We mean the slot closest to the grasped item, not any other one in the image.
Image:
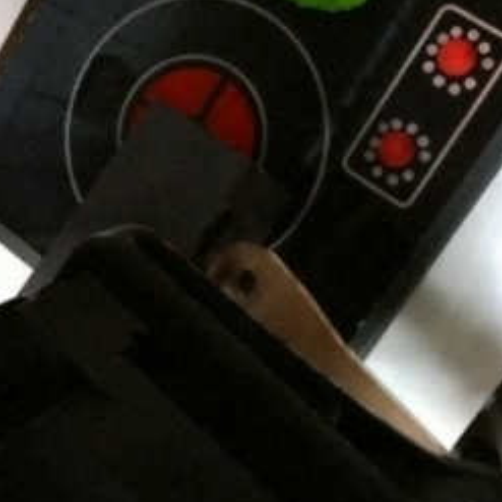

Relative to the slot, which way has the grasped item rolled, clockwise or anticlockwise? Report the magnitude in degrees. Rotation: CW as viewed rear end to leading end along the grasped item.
1° anticlockwise
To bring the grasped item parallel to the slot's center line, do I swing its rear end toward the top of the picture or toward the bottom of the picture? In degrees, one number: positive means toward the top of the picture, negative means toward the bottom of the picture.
11
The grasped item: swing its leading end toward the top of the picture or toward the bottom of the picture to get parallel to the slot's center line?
Down
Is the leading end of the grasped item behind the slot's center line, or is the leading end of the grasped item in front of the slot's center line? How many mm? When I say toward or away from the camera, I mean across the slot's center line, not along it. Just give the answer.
0 mm
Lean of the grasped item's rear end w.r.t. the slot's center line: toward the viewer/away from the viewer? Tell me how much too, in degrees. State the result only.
1° toward
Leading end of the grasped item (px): (222,254)
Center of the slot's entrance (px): (207,244)
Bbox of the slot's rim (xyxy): [178, 210, 235, 277]
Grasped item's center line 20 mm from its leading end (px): (270,308)
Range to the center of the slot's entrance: 16.1 cm
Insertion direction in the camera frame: [-0.81, -0.56, 0.18]
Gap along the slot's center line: 5 mm
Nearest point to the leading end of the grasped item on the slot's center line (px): (222,255)
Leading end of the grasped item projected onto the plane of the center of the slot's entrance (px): (207,244)
